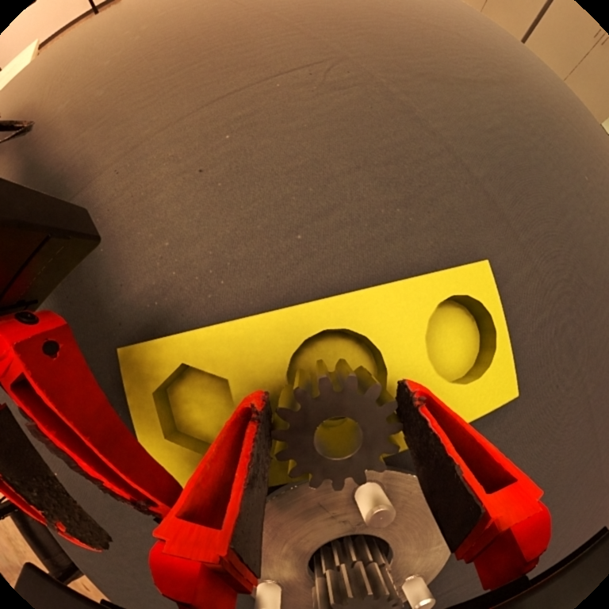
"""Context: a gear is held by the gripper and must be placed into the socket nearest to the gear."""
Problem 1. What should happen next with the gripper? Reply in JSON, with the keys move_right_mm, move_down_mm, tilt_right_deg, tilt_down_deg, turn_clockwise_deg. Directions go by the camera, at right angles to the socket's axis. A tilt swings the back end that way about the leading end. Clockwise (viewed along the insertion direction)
{"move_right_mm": 3.3, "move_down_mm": -11.4, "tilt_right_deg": 2, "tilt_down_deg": -8, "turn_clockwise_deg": 0}
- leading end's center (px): x=331, y=410
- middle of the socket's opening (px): x=338, y=379
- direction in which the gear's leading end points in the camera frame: [0.01, 0.01, 1.00]
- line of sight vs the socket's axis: 10.8°
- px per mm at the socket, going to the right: 2.4

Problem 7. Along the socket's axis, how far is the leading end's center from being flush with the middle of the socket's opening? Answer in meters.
Can't tell exactly from nearly end-on: about 0.000 to 0.013 m. A look from the side would settle it.
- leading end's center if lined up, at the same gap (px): x=340, y=381
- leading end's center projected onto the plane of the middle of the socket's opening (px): x=330, y=406
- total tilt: 8.9°
